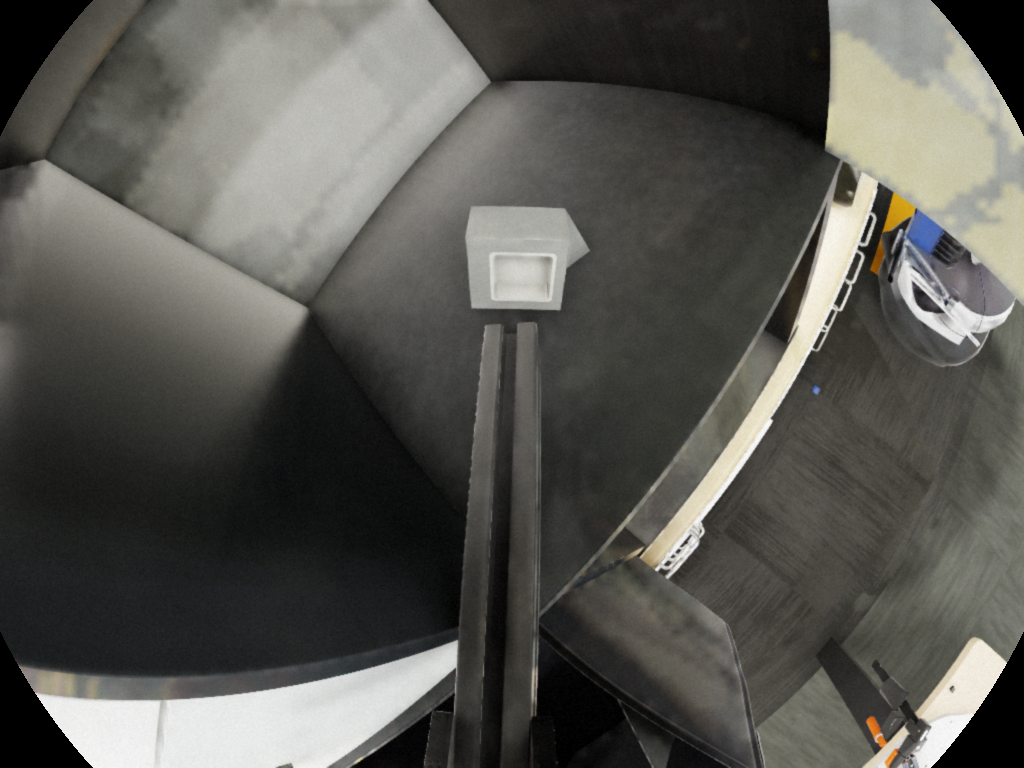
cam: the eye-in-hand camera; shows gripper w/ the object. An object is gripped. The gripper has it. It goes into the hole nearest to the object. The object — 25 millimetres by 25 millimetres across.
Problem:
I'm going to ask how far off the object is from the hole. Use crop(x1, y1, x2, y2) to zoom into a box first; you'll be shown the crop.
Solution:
crop(340, 240, 680, 580)
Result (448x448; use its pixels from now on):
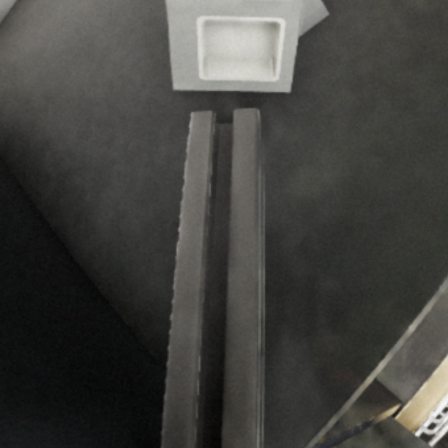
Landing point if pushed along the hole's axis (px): (229, 82)
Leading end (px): (228, 132)

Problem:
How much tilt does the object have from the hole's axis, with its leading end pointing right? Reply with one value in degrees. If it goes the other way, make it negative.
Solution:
1

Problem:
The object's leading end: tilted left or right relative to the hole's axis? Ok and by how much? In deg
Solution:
1° right
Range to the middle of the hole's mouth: 20.2 cm

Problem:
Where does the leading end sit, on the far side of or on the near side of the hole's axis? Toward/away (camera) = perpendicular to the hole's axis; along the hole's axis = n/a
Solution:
Far side

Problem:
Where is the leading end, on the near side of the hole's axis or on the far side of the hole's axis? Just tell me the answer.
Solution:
Far side
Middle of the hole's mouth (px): (240, 50)

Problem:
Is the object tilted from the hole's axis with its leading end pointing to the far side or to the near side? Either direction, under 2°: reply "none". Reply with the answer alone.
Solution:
none

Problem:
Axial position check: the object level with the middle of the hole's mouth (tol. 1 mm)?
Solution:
No

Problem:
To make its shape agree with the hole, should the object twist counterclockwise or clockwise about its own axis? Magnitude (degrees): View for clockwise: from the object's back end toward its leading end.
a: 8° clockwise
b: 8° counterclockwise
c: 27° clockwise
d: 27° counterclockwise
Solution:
a

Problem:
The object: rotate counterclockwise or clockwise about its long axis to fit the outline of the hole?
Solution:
Clockwise
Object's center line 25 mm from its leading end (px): (226, 186)
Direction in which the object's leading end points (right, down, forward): [0.03, -0.82, 0.57]

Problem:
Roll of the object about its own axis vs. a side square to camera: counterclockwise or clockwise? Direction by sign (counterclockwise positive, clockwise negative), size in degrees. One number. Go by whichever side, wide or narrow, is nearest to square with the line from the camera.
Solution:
9
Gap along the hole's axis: 27.4 mm
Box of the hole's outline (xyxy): [201, 19, 281, 78]
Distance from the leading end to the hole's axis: 17.8 mm
